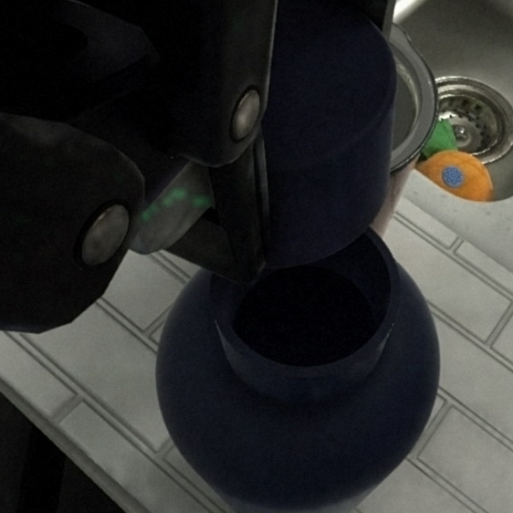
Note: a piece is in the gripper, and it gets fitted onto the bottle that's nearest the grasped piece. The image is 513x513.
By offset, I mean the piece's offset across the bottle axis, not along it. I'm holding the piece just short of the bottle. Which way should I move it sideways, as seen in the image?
Right.
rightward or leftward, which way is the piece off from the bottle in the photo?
leftward
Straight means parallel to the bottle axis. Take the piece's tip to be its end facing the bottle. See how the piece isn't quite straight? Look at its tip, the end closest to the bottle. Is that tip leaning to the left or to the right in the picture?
Right
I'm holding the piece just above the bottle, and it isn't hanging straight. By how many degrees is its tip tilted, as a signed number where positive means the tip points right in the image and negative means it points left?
5.0°
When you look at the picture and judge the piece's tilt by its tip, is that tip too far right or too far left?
The tip is too far right.
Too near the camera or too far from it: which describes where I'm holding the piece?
Too far from it.
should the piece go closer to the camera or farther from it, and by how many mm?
closer to the camera, 19.1 mm
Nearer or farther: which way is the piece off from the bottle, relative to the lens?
Farther
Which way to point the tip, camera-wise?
Away from the camera.
